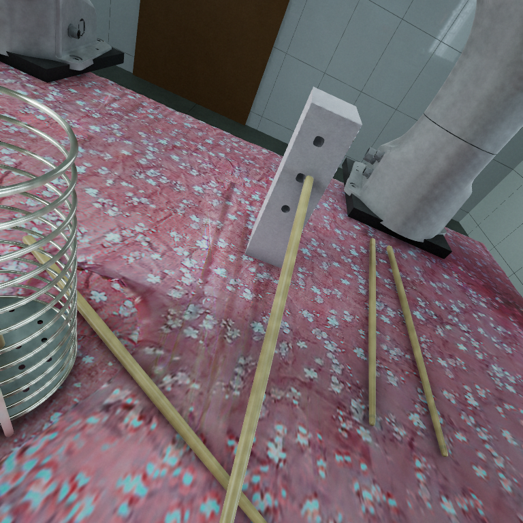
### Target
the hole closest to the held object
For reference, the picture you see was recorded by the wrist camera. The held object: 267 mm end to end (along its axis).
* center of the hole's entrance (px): (300, 178)
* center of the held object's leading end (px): (309, 177)
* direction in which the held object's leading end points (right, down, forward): [0.24, -0.79, 0.57]
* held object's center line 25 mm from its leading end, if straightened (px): (308, 191)
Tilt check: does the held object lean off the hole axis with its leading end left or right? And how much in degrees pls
5 degrees right
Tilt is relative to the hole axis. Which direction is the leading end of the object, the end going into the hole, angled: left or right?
right
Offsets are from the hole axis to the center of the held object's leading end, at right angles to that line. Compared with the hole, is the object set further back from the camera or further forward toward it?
Further forward
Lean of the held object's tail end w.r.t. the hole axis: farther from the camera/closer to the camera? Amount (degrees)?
15 degrees farther
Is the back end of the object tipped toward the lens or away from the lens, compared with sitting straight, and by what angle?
Away from the lens, 15°
